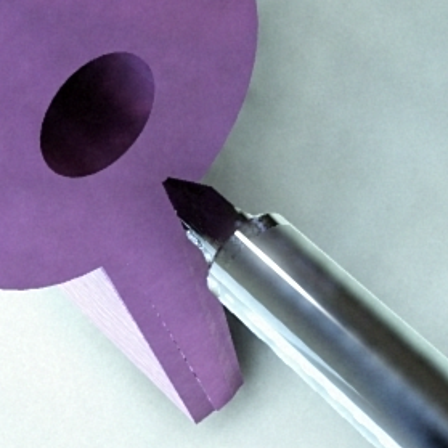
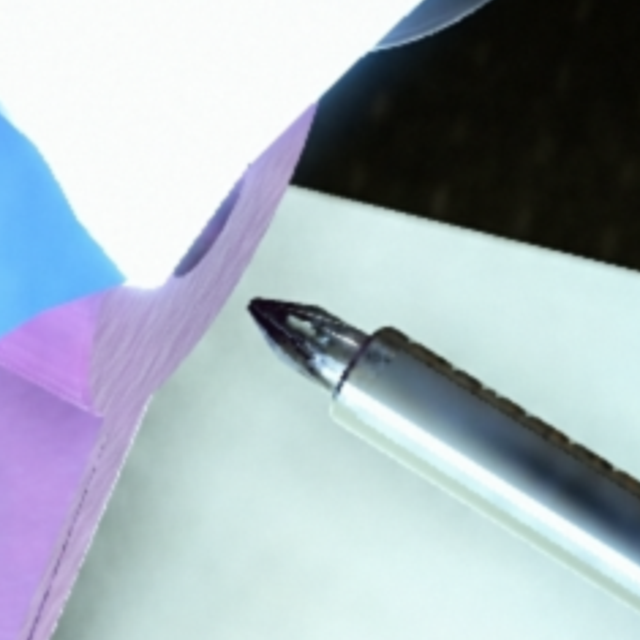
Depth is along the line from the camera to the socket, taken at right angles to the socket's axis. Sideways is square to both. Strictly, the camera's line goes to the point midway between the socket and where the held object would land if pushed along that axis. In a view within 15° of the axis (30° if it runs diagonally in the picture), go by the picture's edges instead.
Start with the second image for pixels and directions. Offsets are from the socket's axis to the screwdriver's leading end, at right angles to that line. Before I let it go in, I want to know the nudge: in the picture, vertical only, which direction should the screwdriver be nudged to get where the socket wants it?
Up

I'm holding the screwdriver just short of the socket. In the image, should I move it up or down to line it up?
up

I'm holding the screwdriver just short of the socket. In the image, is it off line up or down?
down

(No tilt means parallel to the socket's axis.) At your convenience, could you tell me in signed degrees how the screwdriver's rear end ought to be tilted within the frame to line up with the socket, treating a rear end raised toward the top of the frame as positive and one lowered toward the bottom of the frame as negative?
+5°

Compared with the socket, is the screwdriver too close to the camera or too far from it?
Too far

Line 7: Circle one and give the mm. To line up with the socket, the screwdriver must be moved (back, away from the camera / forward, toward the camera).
Forward, toward the camera, 3.5 mm

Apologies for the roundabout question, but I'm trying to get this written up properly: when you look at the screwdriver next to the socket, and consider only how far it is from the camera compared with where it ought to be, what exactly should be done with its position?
Move it closer to the camera
